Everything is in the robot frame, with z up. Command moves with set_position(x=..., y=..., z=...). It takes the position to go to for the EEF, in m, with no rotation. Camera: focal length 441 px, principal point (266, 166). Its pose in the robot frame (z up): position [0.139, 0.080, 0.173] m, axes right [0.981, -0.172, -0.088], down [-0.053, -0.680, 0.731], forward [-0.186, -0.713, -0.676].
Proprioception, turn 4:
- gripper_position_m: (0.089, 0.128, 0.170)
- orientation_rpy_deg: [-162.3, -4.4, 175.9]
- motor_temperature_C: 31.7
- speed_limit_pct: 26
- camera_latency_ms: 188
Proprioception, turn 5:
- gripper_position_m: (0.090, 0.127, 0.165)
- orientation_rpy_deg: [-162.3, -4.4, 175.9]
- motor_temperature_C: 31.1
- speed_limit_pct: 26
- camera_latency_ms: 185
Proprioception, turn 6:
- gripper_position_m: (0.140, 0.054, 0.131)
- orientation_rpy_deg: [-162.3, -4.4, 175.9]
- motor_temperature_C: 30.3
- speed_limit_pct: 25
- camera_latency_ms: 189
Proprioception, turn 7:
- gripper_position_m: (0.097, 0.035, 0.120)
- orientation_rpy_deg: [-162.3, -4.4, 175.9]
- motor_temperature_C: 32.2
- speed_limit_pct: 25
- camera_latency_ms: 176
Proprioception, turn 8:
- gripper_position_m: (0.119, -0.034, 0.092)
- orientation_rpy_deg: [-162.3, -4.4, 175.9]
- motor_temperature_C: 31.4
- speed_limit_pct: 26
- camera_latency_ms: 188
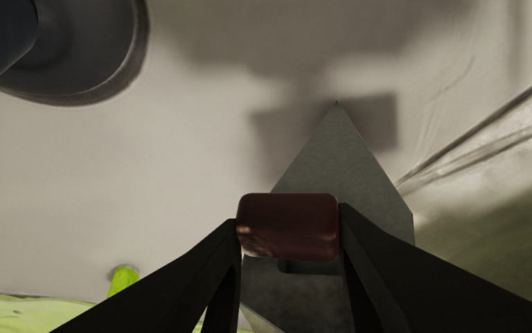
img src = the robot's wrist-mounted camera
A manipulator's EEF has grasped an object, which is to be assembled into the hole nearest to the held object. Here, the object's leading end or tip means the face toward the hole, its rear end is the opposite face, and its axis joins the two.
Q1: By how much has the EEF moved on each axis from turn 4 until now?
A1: (0.030, -0.162, -0.078)
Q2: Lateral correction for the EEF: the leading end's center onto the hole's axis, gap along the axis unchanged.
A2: set_position(x=0.128, y=-0.033, z=0.090)
